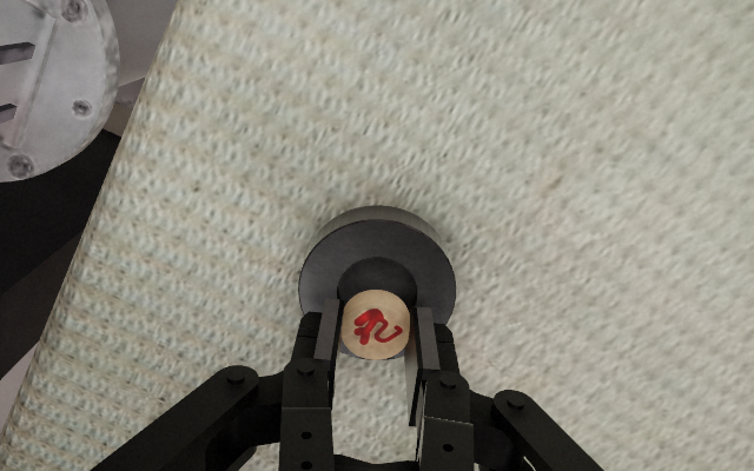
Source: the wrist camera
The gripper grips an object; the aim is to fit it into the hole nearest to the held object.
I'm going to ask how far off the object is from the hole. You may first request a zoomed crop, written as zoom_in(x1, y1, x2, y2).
zoom_in(280, 210, 470, 400)
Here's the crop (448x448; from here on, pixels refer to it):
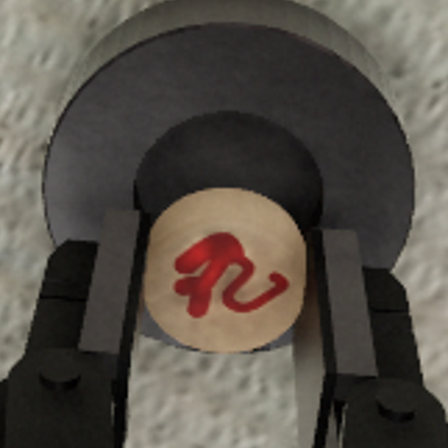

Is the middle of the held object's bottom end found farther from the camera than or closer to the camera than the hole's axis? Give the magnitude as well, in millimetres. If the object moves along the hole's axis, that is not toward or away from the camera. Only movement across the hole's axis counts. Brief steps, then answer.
Leading end at (225, 249), hole at (228, 198)
Gap along the axis ≈ 3.4 mm
Pushed straight in, it lands at (225, 238)
Its miss has a component of 40.8 px farther from the camera
Scale that way ≈ 5.77 px/mm
Offset = 40.8 / 5.77 = 7.1 mm
Answer: Farther, 7.1 mm
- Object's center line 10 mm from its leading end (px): (224, 289)
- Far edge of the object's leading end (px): (223, 312)
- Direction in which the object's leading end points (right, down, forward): [0.01, -0.47, 0.88]
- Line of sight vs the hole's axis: 27 degrees
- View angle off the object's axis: 36 degrees
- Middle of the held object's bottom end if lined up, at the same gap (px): (228, 208)
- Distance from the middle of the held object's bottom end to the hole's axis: 7.1 mm
